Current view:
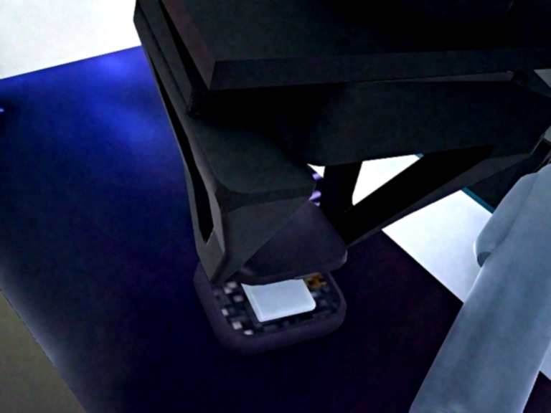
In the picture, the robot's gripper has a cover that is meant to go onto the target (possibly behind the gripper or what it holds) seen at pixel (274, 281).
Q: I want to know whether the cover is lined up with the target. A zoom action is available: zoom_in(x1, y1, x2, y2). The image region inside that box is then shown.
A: zoom_in(160, 150, 400, 390)
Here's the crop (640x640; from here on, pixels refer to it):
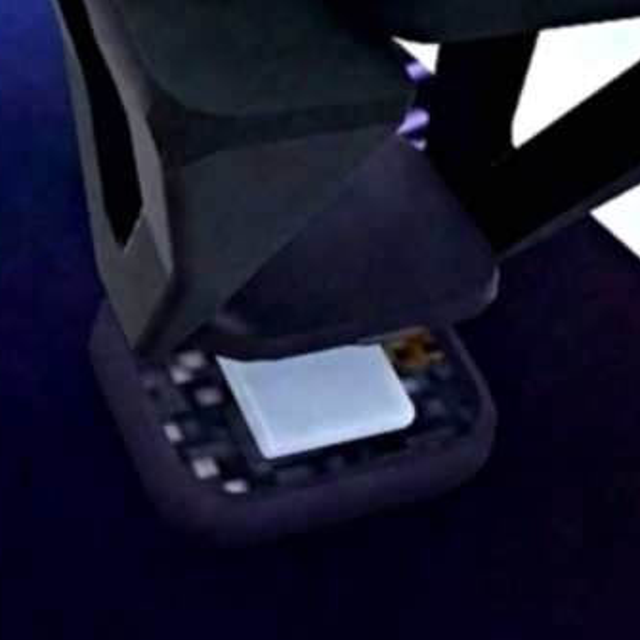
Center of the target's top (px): (306, 350)
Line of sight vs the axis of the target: 42°
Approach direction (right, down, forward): [-0.21, 0.71, 0.67]
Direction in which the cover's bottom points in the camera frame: [-0.18, 0.77, 0.61]
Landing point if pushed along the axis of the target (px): (286, 295)
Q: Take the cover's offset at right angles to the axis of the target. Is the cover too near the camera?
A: No
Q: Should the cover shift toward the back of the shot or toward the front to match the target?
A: Toward the front
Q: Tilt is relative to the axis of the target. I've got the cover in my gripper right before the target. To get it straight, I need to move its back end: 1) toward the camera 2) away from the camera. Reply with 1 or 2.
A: 1
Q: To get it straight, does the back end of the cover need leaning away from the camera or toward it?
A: Toward the camera
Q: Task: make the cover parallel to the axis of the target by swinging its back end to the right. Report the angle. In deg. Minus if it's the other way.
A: 3
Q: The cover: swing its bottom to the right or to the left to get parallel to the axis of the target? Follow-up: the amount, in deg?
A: Left, 3°
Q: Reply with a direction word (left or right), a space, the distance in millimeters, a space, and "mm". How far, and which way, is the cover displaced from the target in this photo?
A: left 4.4 mm
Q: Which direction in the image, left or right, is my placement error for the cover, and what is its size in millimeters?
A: Left, 4.4 mm
